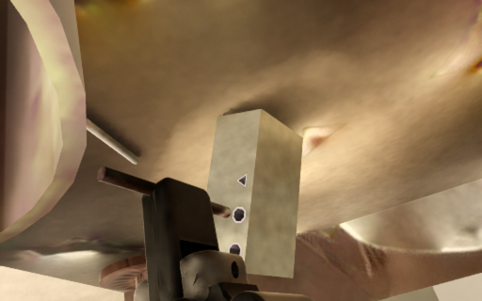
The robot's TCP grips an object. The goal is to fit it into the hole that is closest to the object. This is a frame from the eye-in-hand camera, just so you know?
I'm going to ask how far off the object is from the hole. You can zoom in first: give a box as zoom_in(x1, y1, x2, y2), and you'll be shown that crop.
zoom_in(190, 160, 290, 260)
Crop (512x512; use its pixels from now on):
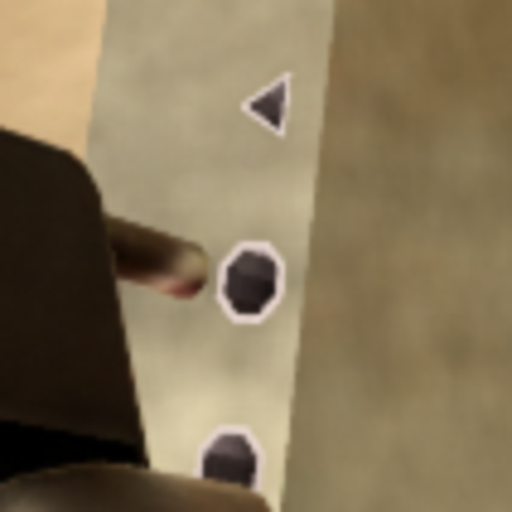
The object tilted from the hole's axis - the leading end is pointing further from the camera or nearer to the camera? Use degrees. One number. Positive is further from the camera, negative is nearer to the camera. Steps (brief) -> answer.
If it were straight, the object would be seen about 40° from end-on
It's seen about 42° from end-on
Its tail end leans 42 - 40 = 2° further from the camera, so its leading end points nearer to the camera
Answer: -2
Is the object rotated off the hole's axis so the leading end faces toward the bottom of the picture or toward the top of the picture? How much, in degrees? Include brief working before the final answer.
Leading end at x=188, y=271
10 mm back along its center line: x=99, y=243
If it were straight, that would be at x=102, y=246
The difference has a component of 1.8 px toward the top of the picture
At about 14.03 px/mm, that's 1.8 / 14.03 = 0.1 mm
Its tail end leans asin(0.1 / 10) = 1° that way, so its leading end points toward the bottom of the picture
Answer: 1° down
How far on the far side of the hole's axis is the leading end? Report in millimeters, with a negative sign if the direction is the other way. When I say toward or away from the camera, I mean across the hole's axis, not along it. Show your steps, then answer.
Leading end at x=188, y=271, hole at x=250, y=281
Gap along the axis ≈ 13.9 mm
Pushed straight in, it lands at x=293, y=301
Its miss has a component of 47.0 px nearer to the camera
Scale that way ≈ 9.66 px/mm
Offset = 47.0 / 9.66 = 4.9 mm
Answer: -4.9
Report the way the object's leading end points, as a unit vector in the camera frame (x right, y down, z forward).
[0.61, 0.32, 0.72]
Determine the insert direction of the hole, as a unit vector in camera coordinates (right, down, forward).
[0.59, 0.30, 0.75]
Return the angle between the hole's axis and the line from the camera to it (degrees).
38
